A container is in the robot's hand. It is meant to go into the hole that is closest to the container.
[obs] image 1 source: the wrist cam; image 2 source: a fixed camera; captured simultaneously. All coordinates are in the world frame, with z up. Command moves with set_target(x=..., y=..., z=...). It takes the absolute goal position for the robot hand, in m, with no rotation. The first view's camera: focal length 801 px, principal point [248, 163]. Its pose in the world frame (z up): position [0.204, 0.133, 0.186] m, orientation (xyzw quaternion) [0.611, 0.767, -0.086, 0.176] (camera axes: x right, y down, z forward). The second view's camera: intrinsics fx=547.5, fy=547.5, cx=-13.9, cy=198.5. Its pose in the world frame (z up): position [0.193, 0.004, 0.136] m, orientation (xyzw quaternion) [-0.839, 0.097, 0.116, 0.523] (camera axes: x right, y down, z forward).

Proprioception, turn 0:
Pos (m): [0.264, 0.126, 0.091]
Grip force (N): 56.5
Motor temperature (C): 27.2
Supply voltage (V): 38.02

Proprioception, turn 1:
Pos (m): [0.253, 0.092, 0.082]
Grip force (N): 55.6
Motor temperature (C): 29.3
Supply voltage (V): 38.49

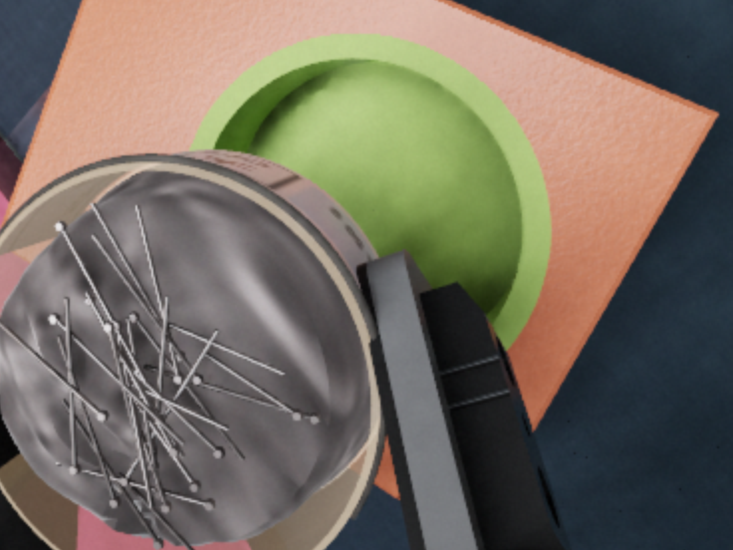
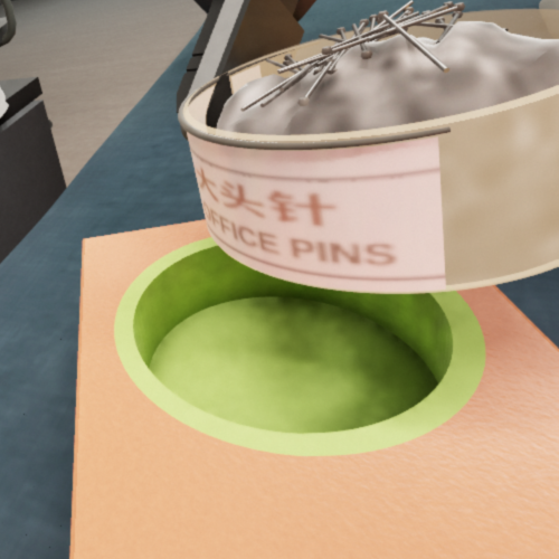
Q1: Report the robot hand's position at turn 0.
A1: [0.264, 0.126, 0.091]

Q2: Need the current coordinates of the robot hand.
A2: [0.253, 0.092, 0.082]

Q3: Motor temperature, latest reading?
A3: 29.3 C

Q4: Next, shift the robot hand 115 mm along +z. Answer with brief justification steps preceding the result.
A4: Now at [0.253, 0.092, 0.082]
Move by [0.000, 0.000, 0.115]
x: 0.253 + 0.000 = 0.253
y: 0.092 + 0.000 = 0.092
z: 0.082 + 0.115 = 0.197
Final answer: set_target(x=0.253, y=0.092, z=0.197)

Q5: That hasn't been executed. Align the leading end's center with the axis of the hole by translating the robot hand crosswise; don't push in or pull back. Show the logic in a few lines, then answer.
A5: Now at [0.253, 0.092, 0.082]
Move by [-0.016, 0.010, 0.000]
x: 0.253 - 0.016 = 0.237
y: 0.092 + 0.010 = 0.102
z: 0.082 + 0.000 = 0.082
Final answer: set_target(x=0.237, y=0.102, z=0.082)
